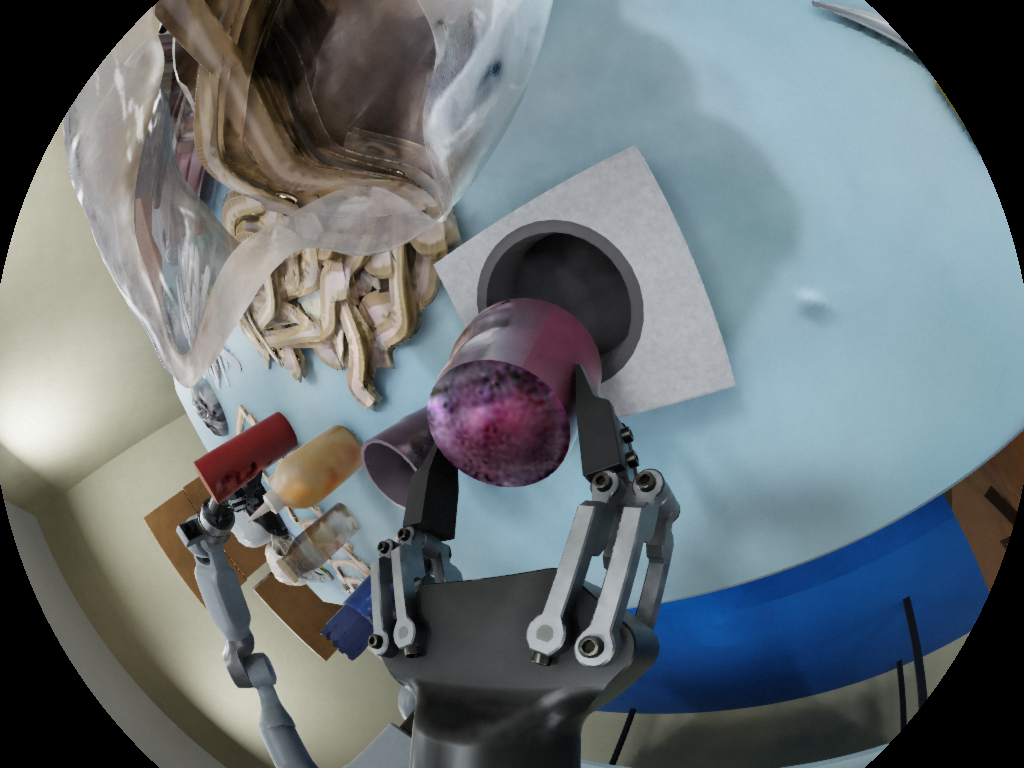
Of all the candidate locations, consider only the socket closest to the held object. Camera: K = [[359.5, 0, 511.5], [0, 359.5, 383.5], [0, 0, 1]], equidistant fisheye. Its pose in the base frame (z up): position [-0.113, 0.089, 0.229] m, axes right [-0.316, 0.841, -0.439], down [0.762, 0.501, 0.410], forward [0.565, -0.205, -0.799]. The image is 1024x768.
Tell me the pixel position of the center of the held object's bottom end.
[526, 371]
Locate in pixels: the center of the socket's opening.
[553, 309]
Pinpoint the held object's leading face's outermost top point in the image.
[528, 297]
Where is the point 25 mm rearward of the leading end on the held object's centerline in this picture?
[515, 391]
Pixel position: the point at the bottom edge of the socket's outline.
[550, 379]
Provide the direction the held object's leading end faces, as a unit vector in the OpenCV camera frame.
[0.25, -0.42, 0.87]
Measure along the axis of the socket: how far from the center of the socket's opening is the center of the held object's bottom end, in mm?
15.9 mm
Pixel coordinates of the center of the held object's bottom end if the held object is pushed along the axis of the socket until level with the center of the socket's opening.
[537, 361]
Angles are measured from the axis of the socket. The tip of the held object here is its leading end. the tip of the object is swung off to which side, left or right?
left
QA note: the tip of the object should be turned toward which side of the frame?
Right
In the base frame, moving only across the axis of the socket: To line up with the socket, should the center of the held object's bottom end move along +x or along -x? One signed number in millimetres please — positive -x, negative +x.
33.6
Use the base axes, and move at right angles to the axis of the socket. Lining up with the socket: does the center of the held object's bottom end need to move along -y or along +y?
-y
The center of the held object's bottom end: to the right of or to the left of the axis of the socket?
left
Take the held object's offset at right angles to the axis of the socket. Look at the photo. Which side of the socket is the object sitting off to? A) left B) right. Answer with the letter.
A
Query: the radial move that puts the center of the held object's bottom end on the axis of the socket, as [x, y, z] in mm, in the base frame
[-33.6, -3.3, 0.0]
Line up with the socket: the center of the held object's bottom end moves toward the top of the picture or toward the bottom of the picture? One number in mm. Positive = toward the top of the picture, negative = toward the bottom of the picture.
32.6
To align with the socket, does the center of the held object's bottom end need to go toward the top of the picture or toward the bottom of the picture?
up
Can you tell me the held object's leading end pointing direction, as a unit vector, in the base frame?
[0.10, -0.18, -0.98]
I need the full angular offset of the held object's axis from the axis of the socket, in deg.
12
